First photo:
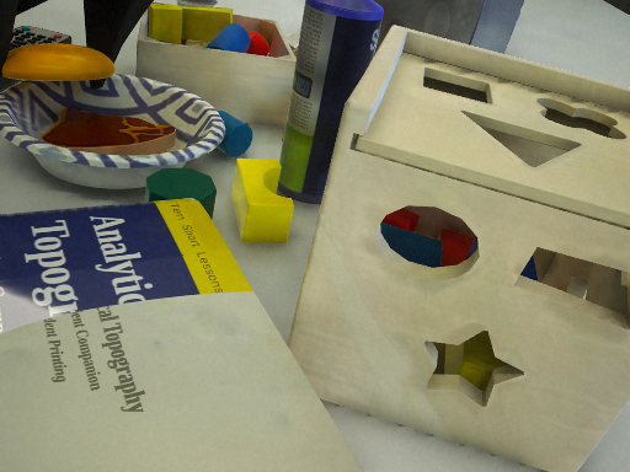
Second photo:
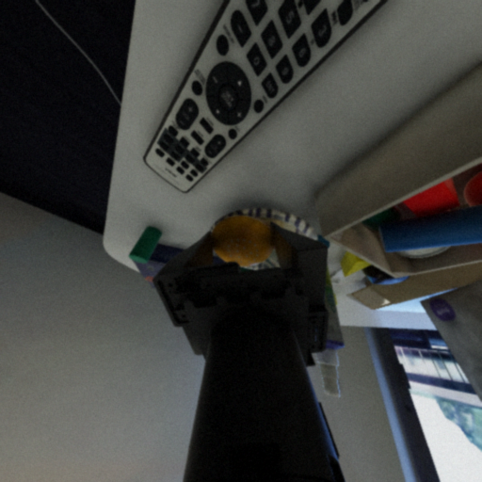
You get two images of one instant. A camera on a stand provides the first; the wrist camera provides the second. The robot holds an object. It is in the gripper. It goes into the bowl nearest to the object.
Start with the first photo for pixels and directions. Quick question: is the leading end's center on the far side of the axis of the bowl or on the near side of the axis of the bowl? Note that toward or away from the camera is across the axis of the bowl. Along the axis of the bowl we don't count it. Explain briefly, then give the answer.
The first photo: leading end at [58, 76], bowl at [114, 110]
The second photo: leading end at [242, 240], bowl at [259, 249]
Let g be the gap along the axis, d the offset away from the first photo's camera, and s the offset to the right in the first photo
s ≈ -35.8 mm
In the first photo it looks 20.1 mm out along the axis: 0.92 g + 0.39 d + 0.02 s = 20.1
In the second photo it looks -9.3 mm out along the axis: 0.85 g - 0.47 d + 0.23 s = -9.3
Solving: g = 12.3 mm, d = 24.4 mm
Final answer: far side
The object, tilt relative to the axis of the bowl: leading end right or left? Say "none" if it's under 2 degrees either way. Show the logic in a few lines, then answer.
Leading end at [58, 76]
20 mm back along its center line: [55, 45]
If it were straight, that would be at [57, 47]
The difference has a component of 2.3 px left
At about 1.63 px/mm, that's 2.3 / 1.63 = 1.4 mm
Its back end leans asin(1.4 / 20) = 4° that way, so its leading end points right
Final answer: right
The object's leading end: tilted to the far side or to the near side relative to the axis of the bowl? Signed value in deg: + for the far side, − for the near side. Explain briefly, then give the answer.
If it were straight, the object would be seen about 69° from end-on
It's seen about 84° from end-on
Its back end leans 84 - 69 = 15° to the far side, so its leading end points to the near side
Final answer: -15
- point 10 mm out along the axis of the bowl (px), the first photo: [114, 96]
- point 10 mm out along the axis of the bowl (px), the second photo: [259, 255]
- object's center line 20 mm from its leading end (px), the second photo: [240, 251]
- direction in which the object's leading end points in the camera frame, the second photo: [0.10, -0.64, 0.76]
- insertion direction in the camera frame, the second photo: [0.14, -0.82, 0.56]
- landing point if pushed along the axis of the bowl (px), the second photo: [243, 232]
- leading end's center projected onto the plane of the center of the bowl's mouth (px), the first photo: [58, 93]
